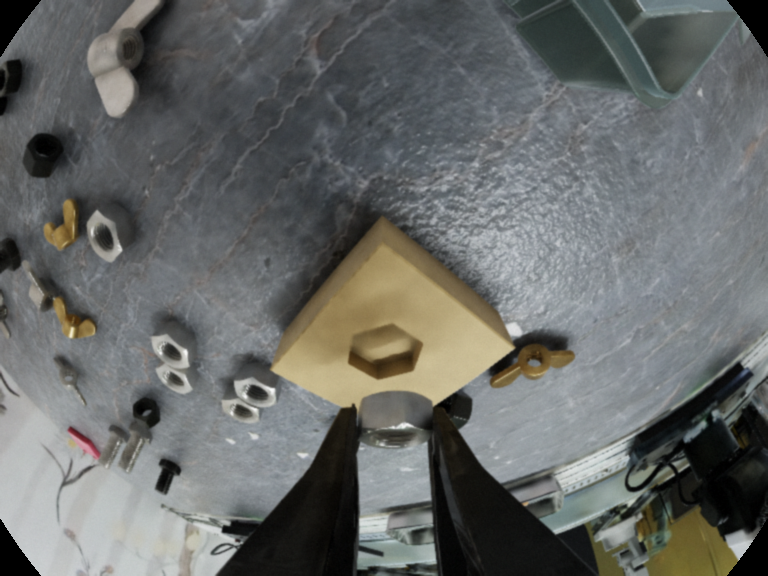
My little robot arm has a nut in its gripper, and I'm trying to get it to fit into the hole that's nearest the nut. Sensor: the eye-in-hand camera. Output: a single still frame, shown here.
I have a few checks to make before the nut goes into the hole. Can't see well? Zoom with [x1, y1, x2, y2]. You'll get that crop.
[310, 300, 500, 490]
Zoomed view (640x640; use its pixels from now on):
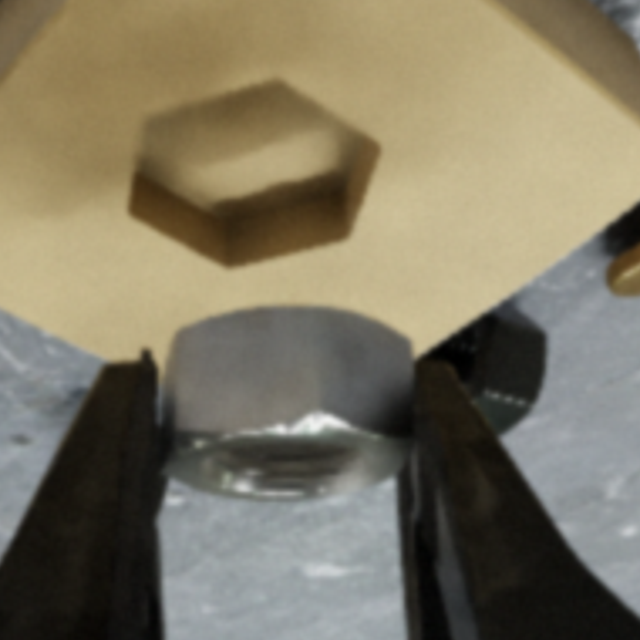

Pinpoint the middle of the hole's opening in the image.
(251, 182)

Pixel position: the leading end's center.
(282, 352)

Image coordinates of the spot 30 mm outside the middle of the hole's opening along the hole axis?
(253, 406)

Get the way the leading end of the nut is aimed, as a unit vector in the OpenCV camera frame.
[-0.02, -0.70, 0.72]

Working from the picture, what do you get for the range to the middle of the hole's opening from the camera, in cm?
11.7 cm

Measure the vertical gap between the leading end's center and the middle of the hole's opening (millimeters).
19.6 mm

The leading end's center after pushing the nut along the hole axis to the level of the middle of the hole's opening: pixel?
(278, 216)

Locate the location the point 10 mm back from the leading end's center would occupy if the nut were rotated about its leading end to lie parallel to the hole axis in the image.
(285, 433)

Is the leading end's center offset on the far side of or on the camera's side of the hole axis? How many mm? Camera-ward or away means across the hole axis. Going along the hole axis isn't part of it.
Far side, 5.7 mm

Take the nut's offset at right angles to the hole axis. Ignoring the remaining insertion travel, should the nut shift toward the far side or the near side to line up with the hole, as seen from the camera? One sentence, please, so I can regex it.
It should shift toward the near side.

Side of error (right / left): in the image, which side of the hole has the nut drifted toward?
Right

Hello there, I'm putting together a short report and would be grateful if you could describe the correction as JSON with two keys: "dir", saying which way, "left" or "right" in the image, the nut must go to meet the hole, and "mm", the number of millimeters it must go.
{"dir": "left", "mm": 2.9}

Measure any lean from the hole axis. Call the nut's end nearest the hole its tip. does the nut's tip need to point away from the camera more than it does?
yes

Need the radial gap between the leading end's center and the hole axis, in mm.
6.4 mm
